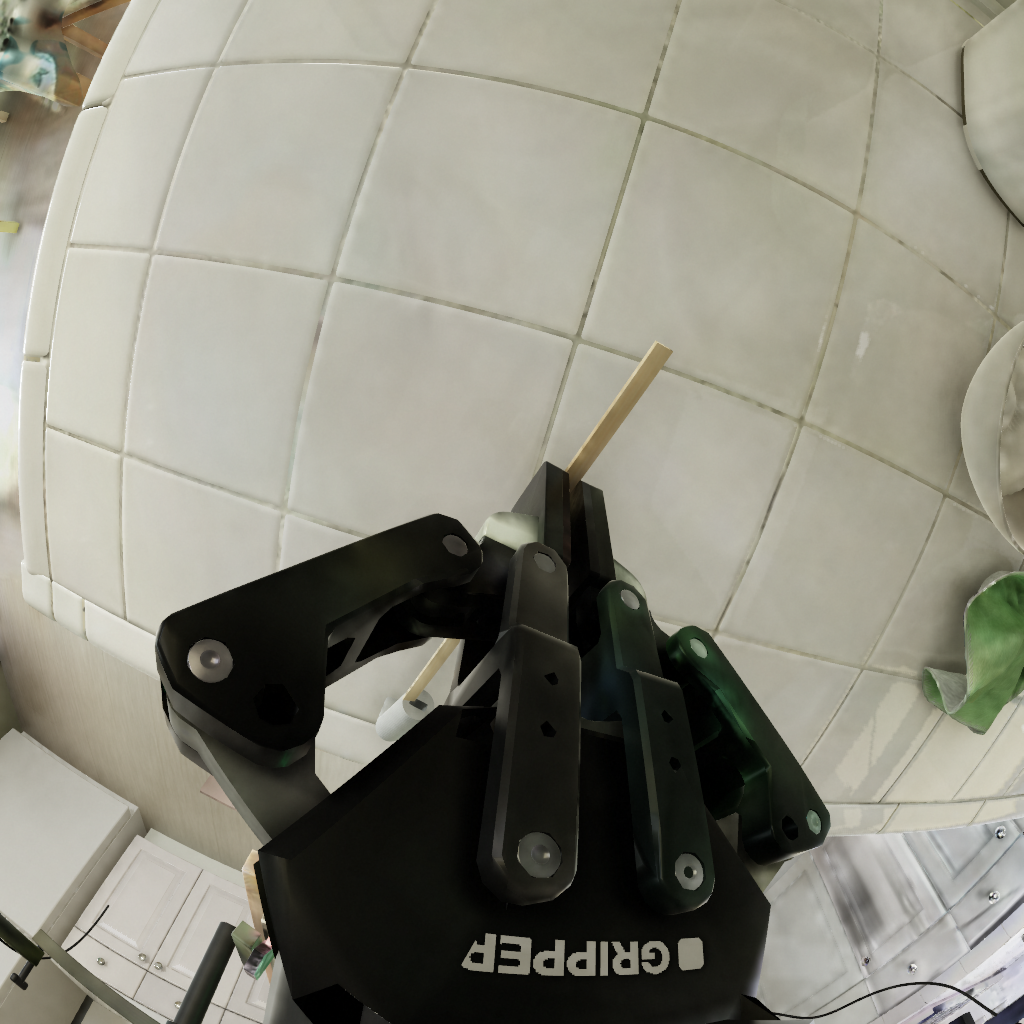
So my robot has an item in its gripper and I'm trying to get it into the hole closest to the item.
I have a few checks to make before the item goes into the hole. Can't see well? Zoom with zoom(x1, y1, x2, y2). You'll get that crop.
zoom(350, 660, 450, 760)
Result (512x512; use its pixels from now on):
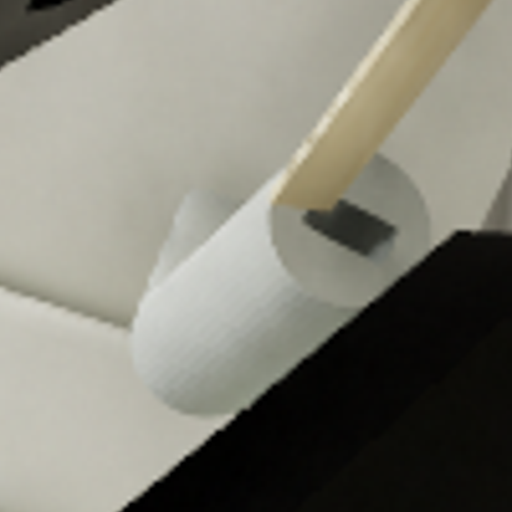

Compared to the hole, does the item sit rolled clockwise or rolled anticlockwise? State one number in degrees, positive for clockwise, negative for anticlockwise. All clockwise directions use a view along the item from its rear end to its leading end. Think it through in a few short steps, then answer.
Across its leading end, its midline runs from [269, 197] to [331, 204]
Matched to the hole, that would run from [271, 185] to [329, 216]
So it's rolled about 25° anticlockwise
Answer: -25

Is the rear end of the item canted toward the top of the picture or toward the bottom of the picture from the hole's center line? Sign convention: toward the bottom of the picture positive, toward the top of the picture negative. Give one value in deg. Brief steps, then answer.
Leading end at [300, 201]
20 mm back along its center line: [385, 87]
If it were straight, that would be at [374, 134]
The difference has a component of 50.6 px toward the top of the picture
At about 11.99 px/mm, that's 50.6 / 11.99 = 4.2 mm
Its rear end leans asin(4.2 / 20) = 12° that way, so its leading end points toward the bottom of the picture
Answer: -12

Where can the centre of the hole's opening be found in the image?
[350, 226]

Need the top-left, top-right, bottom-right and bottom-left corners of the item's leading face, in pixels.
[268, 190], [330, 197], [331, 212], [269, 204]

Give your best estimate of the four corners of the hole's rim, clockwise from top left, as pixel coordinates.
[319, 185], [400, 229], [382, 267], [300, 222]

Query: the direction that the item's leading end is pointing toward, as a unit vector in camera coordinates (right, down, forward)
[-0.47, 0.70, 0.53]

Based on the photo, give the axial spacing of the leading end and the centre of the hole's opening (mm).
3.8 mm

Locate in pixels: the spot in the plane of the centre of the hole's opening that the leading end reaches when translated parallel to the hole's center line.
[287, 212]

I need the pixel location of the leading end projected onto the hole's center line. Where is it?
[364, 215]
